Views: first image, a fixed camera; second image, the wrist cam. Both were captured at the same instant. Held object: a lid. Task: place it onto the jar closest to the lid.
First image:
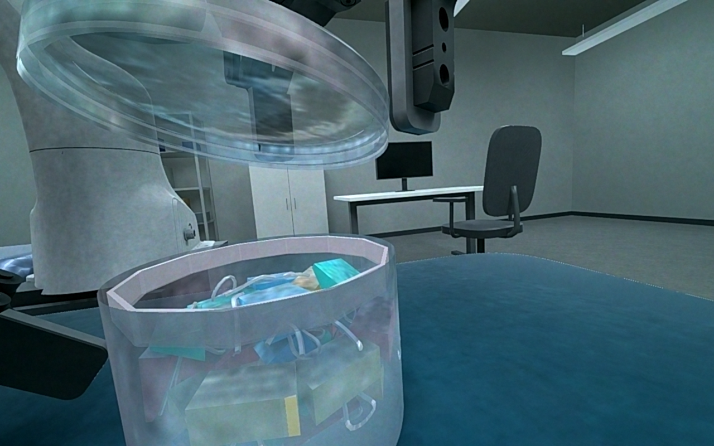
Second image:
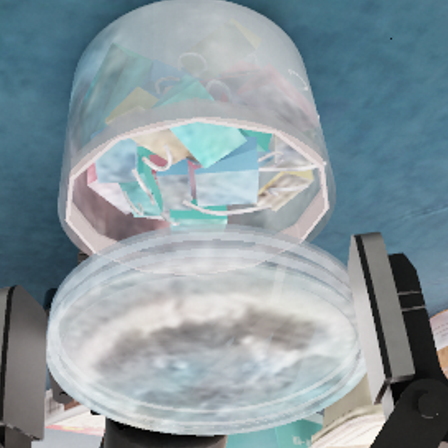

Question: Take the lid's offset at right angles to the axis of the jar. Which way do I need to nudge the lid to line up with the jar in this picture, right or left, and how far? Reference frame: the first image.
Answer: Right, 3.6 mm

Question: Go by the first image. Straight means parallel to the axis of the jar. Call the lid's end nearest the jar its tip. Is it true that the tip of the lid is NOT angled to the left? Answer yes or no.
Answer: no

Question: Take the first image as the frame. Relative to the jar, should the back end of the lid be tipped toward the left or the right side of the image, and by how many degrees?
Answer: Toward the left side, 10.4 degrees

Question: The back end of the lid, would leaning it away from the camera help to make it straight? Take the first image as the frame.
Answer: No

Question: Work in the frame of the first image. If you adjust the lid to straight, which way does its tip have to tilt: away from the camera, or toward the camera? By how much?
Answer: Away from the camera, 5.9 degrees

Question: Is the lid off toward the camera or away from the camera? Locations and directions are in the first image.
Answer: toward the camera
